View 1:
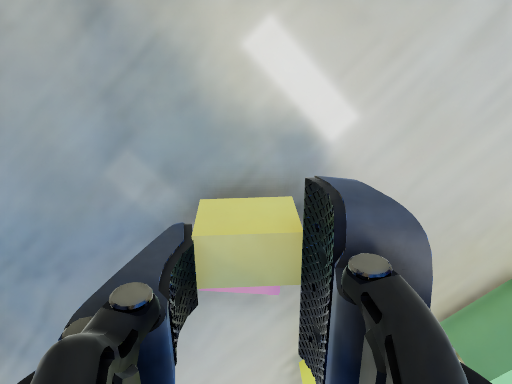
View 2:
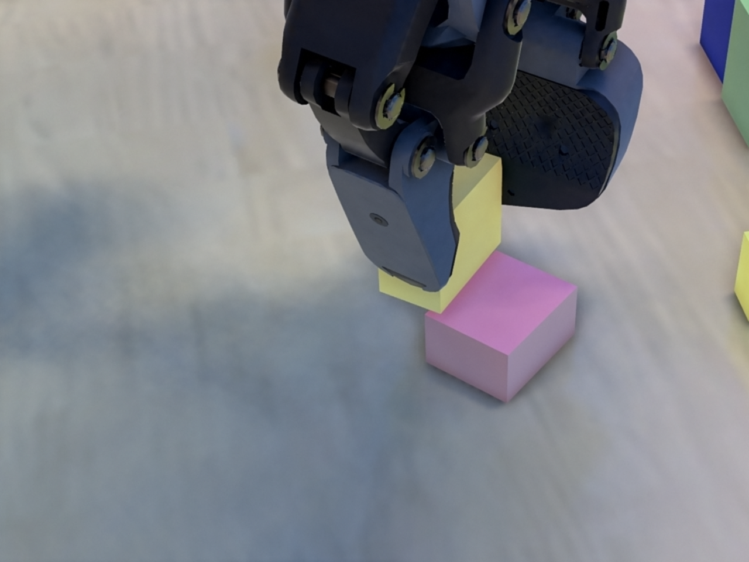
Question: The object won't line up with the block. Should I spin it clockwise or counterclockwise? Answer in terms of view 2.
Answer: Spin it 7° clockwise.
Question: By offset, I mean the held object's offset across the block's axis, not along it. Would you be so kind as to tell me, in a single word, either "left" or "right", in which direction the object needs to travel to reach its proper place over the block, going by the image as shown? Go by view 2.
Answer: right
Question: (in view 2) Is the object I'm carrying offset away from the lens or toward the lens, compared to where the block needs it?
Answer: It's offset away from the lens.
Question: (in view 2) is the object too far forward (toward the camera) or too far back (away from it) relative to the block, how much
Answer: too far back, 10.6 mm
